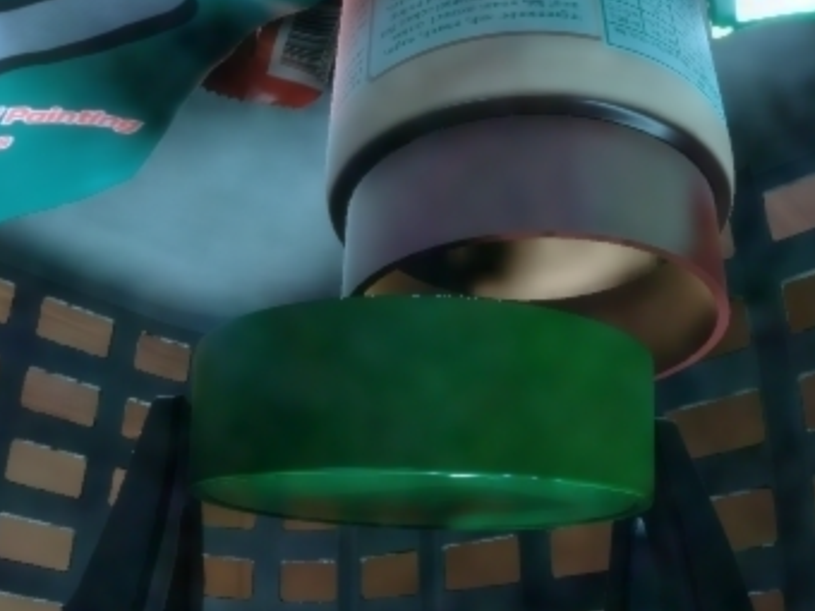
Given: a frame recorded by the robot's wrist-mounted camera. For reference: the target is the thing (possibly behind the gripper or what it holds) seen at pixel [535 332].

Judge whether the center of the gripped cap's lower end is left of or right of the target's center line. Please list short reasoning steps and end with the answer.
Leading end at [424, 370], target at [535, 332]
Gap along the axis ≈ 6.7 mm
Pushed straight on, it lands at [425, 329]
Its miss has a component of 110.6 px left
Scale that way ≈ 6.62 px/mm
Offset = 110.6 / 6.62 = 16.7 mm
Answer: Left
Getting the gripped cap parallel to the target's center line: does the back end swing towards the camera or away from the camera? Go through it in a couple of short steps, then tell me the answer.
If it were straight, the gripped cap would be seen about 68° from end-on
It's seen about 75° from end-on
Its back end leans 75 - 68 = 7° away from the camera, so its leading end points towards the camera
Answer: Towards
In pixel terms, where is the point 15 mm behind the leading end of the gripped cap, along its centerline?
[421, 471]
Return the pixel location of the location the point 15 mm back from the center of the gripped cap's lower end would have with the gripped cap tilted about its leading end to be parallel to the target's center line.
[421, 468]
